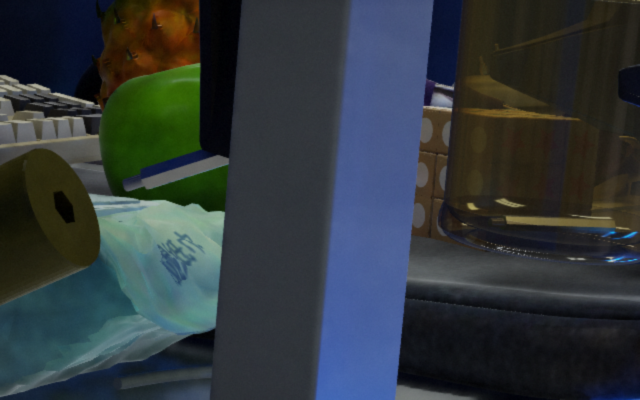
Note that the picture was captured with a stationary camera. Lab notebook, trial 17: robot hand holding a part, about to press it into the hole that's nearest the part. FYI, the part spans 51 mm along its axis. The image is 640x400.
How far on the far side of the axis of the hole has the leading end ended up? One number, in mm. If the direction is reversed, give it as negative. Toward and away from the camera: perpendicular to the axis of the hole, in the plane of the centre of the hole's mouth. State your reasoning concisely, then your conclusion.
Leading end at (124, 185), hole at (64, 206)
Gap along the axis ≈ 14.3 mm
Pushed straight in, it lands at (71, 209)
Its miss has a component of 5.9 px farther from the camera
Scale that way ≈ 1.99 px/mm
Offset = 5.9 / 1.99 = 3.0 mm
So: +3.0
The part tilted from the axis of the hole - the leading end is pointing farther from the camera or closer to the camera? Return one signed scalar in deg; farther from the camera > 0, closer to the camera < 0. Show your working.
If it were straight, the part would be seen about 66° from end-on
It's seen about 70° from end-on
Its rear end leans 70 - 66 = 4° farther from the camera, so its leading end points closer to the camera
So: -4
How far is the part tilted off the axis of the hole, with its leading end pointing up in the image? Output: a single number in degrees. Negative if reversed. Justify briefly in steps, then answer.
Leading end at (124, 185)
20 mm back along its center line: (206, 159)
If it were straight, that would be at (200, 151)
The difference has a component of 10.0 px down in the image
At about 4.54 px/mm, that's 10.0 / 4.54 = 2.2 mm
Its rear end leans asin(2.2 / 20) = 6° that way, so its leading end points up in the image
So: +6
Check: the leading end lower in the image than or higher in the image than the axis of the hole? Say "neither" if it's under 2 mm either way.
neither
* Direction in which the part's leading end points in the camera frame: [-0.93, 0.29, 0.22]
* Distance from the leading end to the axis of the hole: 3.2 mm
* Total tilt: 7°
